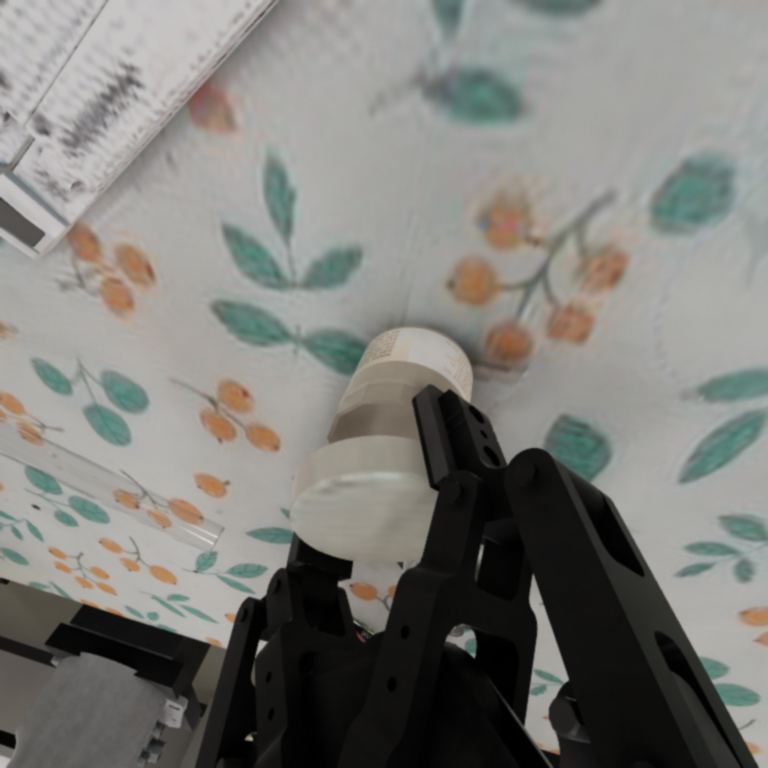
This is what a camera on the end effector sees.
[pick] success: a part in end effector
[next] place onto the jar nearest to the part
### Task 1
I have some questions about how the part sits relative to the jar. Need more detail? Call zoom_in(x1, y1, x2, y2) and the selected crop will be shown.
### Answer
zoom_in(260, 340, 510, 590)
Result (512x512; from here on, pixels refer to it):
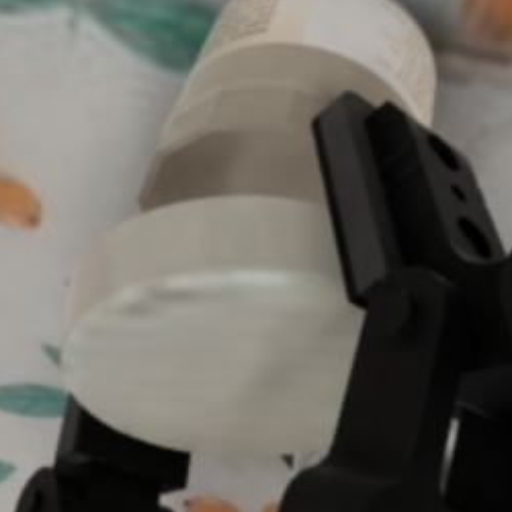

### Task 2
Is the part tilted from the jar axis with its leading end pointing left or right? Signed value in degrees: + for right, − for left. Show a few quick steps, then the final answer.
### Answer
Leading end at (246, 304)
10 mm back along its center line: (245, 362)
If it were straight, that would be at (230, 356)
The difference has a component of 16.3 px right
At about 6.72 px/mm, that's 16.3 / 6.72 = 2.4 mm
Its tail end leans asin(2.4 / 10) = 14° that way, so its leading end points left
Answer: -14

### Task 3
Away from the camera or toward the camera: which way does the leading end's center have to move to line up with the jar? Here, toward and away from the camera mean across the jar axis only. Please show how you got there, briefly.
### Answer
Leading end at (246, 304), jar at (271, 230)
Gap along the axis ≈ 18.2 mm
Pushed straight on, it lands at (271, 222)
Its miss has a component of 7.5 px toward the camera
Scale that way ≈ 3.93 px/mm
Offset = 7.5 / 3.93 = 1.9 mm
Answer: Away

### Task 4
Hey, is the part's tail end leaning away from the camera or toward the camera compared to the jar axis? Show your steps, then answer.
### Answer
Leading end at (246, 304)
10 mm back along its center line: (245, 362)
If it were straight, that would be at (230, 356)
The difference has a component of 2.7 px away from the camera
At about 3.92 px/mm, that's 2.7 / 3.92 = 0.7 mm
Its tail end leans asin(0.7 / 10) = 4° that way, so its leading end points toward the camera
Answer: Away

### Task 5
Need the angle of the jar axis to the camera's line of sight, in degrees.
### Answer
48

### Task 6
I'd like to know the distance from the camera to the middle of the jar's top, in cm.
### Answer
16.1 cm

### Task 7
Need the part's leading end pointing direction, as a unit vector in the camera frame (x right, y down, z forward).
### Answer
[0.00, -0.70, 0.71]

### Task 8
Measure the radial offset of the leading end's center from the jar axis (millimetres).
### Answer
2.0
